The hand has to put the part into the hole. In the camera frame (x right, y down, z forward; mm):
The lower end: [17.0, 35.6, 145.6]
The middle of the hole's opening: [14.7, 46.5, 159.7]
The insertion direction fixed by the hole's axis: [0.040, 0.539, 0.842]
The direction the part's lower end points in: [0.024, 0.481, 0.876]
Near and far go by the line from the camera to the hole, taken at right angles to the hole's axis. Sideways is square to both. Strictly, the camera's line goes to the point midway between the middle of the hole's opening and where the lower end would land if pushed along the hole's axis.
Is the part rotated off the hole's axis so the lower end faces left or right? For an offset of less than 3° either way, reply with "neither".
neither
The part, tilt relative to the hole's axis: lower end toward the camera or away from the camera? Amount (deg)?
3.6° away
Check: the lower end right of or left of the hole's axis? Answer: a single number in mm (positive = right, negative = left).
2.6
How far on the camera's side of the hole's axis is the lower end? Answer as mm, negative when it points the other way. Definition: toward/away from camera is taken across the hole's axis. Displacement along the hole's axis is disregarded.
-2.2
